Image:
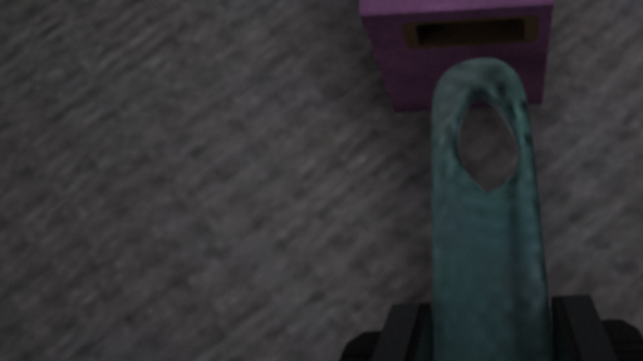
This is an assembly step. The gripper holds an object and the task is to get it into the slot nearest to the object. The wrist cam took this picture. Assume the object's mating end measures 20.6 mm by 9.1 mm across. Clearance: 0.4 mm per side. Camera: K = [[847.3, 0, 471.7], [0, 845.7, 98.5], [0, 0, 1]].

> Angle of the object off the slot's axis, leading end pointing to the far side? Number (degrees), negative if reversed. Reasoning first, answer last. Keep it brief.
If it were straight, the object would be seen about 67° from end-on
It's seen about 72° from end-on
Its rear end leans 72 - 67 = 5° to the far side, so its leading end points to the near side
Final answer: -5
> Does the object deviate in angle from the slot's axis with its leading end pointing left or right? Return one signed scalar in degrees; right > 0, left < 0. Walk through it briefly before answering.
Leading end at (479, 62)
50 mm back along its center line: (493, 320)
If it were straight, that would be at (493, 318)
The difference has a component of 0.1 px right
At about 5.51 px/mm, that's 0.1 / 5.51 = 0.0 mm
Its rear end leans asin(0.0 / 50) = 0° that way
Final answer: 0
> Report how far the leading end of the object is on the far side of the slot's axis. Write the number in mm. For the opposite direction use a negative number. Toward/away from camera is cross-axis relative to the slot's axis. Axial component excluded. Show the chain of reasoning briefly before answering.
Leading end at (479, 62), slot at (471, 32)
Gap along the axis ≈ 5.5 mm
Pushed straight in, it lands at (477, 37)
Its miss has a component of 5.4 px to the far side
Scale that way ≈ 2.12 px/mm
Offset = 5.4 / 2.12 = 2.5 mm
Final answer: 2.5
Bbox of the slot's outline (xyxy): [414, 18, 525, 46]
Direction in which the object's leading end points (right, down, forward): [-0.05, -0.96, 0.26]
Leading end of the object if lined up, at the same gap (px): (472, 57)
